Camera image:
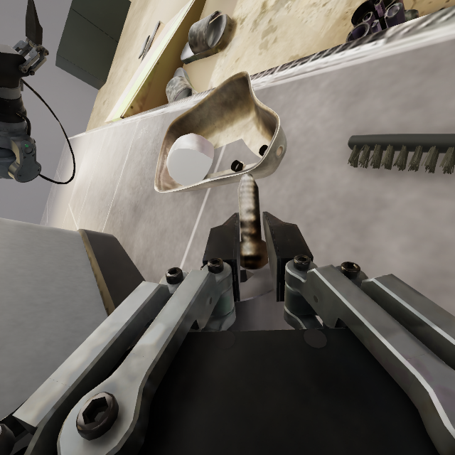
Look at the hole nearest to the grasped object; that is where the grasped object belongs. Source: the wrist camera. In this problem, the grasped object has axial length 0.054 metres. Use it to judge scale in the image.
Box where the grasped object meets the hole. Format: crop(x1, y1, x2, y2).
crop(180, 170, 330, 320)
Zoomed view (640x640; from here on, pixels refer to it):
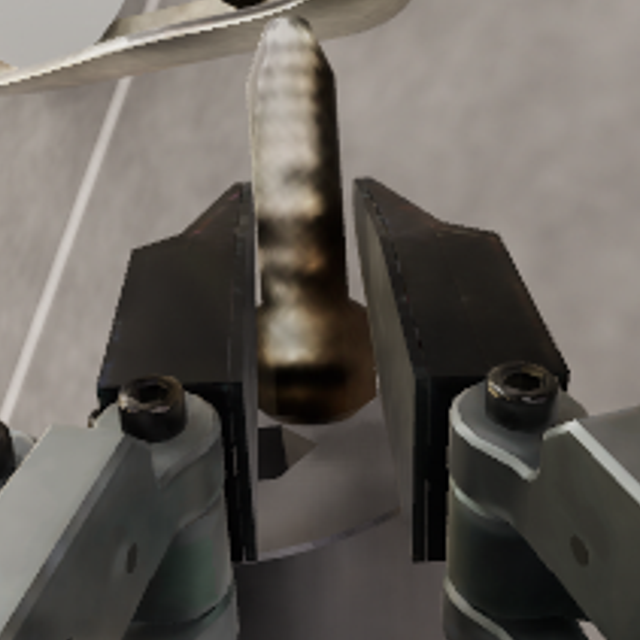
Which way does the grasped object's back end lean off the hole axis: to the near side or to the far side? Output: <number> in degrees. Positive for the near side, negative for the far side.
-5
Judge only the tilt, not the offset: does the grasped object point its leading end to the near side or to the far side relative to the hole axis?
Near side
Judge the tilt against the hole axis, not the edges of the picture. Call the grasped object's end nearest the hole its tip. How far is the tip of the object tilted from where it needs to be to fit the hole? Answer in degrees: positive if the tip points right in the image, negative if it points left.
-6°
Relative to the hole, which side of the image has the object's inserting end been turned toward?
Left
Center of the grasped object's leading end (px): (312, 417)
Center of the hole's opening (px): (240, 454)
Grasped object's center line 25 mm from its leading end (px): (300, 237)
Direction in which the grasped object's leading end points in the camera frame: [0.07, 0.99, 0.07]
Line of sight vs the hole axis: 69°
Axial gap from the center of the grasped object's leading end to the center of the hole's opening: 4 mm
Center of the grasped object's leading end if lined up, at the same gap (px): (235, 426)
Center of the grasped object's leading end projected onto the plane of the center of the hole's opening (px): (317, 446)
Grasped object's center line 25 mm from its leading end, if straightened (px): (283, 241)
